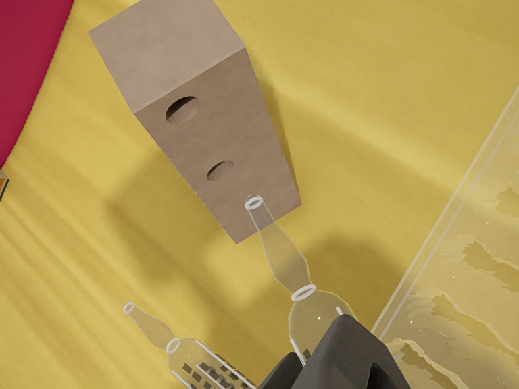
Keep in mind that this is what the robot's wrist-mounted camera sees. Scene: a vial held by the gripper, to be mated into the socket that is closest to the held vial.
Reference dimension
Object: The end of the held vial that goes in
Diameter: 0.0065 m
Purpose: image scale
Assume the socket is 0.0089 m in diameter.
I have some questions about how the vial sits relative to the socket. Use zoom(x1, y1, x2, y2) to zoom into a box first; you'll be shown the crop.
zoom(170, 120, 340, 290)
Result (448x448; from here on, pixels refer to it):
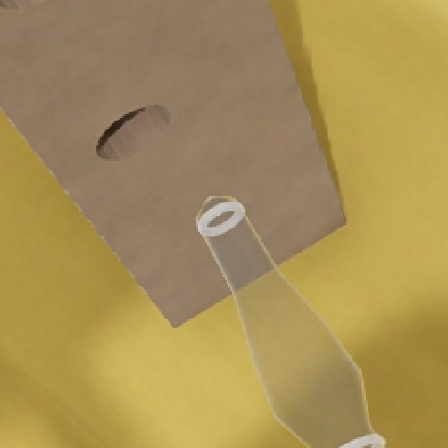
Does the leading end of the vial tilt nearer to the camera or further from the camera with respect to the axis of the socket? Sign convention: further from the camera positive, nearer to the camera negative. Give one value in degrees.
3
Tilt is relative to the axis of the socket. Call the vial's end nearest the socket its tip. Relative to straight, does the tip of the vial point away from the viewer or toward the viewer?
away
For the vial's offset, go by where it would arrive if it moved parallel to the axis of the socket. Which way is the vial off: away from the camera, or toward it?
away
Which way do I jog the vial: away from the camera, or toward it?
toward
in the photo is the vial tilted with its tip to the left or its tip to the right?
right
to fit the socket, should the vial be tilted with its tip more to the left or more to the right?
left
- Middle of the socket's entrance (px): x=133, y=133
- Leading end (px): x=208, y=196
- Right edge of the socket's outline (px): x=169, y=111
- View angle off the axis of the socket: 62°
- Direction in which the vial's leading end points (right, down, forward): [-0.44, -0.77, 0.46]
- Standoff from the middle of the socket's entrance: 9.7 mm
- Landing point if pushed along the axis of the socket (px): x=165, y=126
